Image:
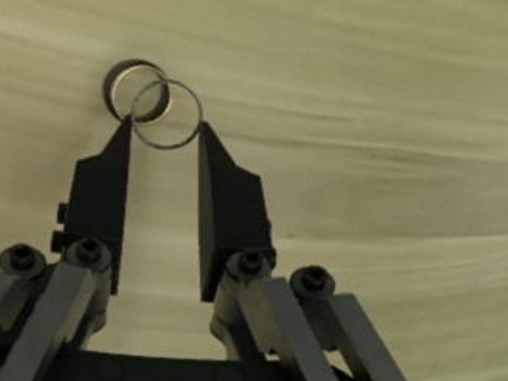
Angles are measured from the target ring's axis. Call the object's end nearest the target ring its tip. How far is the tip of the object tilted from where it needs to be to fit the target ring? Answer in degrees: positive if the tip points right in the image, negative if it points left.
+12.0°

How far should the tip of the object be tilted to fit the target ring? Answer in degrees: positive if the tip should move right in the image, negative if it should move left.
-12.0°

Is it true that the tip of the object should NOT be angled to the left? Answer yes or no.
no
